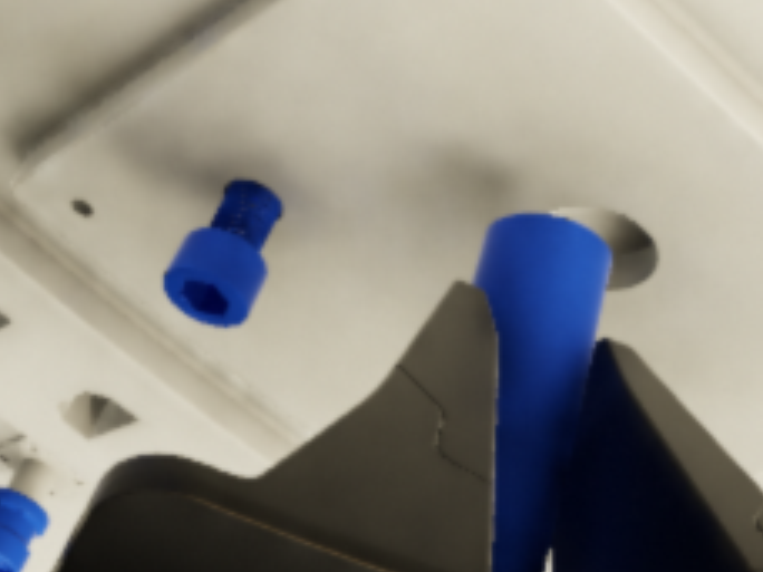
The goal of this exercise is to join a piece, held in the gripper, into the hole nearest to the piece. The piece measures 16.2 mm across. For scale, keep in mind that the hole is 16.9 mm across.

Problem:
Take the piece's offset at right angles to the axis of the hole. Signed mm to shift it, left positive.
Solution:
-6 mm
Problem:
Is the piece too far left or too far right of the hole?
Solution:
left
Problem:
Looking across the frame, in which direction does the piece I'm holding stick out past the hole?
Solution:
To the left.
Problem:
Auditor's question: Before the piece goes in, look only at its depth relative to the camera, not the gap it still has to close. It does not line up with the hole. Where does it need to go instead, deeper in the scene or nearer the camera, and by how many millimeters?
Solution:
Deeper in the scene, 12 mm
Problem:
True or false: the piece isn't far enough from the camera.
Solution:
True
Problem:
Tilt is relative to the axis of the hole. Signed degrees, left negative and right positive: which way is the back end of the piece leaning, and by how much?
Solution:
+3°
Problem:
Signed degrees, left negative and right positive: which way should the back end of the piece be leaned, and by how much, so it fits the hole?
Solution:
-3°
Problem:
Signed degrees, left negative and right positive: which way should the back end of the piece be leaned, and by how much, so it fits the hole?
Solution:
-3°
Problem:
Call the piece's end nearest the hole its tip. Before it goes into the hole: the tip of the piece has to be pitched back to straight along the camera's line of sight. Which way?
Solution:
Away from the lens
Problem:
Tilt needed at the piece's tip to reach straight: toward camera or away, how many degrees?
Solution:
Away, 8°
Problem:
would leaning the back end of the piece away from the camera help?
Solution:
no
